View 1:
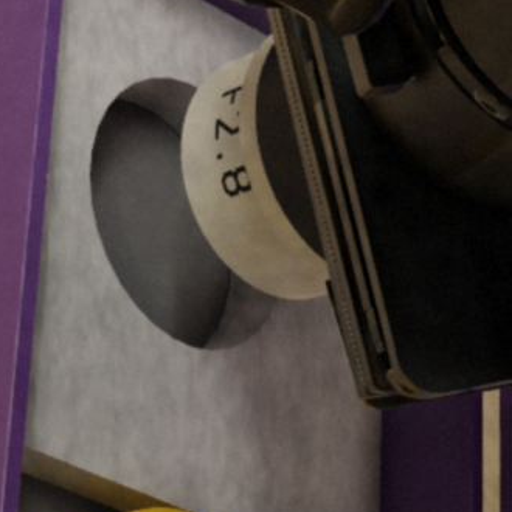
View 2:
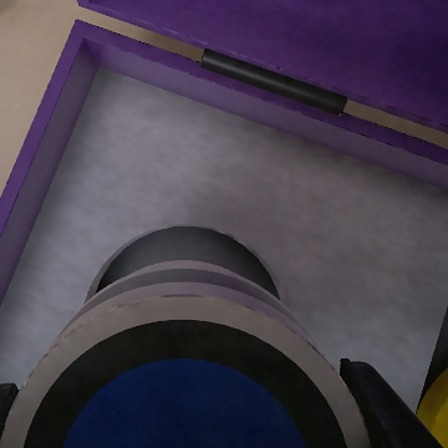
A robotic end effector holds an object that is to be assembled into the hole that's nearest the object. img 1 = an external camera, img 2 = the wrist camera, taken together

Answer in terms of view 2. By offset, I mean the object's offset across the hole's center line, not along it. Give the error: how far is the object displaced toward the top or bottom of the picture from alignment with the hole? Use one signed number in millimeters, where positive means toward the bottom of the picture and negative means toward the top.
+4.5 mm
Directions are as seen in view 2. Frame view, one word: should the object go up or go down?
up
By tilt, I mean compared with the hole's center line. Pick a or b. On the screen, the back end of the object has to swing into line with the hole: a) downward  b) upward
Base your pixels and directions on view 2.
b
